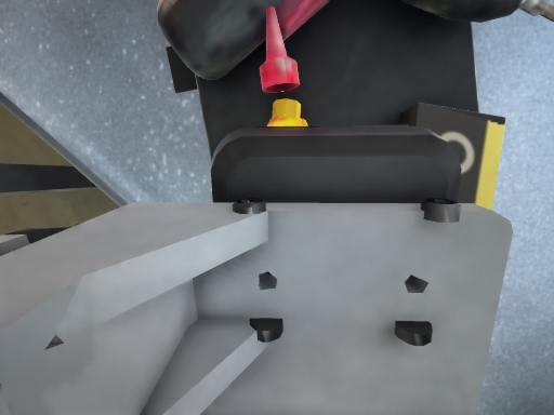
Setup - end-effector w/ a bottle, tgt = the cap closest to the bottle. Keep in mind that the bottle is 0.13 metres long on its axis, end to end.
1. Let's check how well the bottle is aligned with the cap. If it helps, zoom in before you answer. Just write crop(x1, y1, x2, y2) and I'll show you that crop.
crop(230, 50, 340, 160)
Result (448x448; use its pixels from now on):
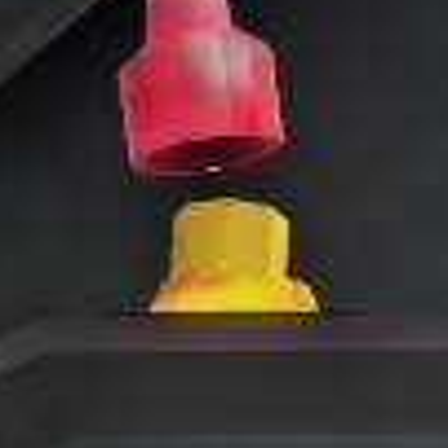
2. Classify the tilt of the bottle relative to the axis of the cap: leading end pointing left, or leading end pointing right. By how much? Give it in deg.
right, 10°
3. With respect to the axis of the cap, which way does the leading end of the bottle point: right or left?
right
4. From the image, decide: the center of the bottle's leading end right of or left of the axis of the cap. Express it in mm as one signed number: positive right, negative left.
2.2
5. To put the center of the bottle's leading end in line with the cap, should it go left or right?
left
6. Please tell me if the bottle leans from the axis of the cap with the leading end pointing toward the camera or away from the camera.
away
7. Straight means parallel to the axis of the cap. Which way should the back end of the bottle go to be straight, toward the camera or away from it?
Away from the camera, by 11°.
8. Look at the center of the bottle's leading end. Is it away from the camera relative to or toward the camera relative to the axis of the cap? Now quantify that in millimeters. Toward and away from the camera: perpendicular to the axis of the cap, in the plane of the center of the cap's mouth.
Hard to tell from this view: probably between 3.0 mm toward and 8.0 mm away. I'd look again from closer, or from another side.
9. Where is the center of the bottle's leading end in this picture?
(230, 220)
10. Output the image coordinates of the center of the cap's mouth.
(206, 153)
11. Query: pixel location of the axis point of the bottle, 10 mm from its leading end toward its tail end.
(226, 294)
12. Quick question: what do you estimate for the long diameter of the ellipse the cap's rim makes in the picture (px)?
129 px
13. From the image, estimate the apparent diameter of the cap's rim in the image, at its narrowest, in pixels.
30 px
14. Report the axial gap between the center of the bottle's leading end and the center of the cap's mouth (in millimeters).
8.2 mm
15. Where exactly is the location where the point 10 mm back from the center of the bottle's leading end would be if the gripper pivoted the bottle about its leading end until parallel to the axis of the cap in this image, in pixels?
(239, 296)
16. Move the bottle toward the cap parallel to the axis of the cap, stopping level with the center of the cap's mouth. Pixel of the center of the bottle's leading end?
(223, 157)
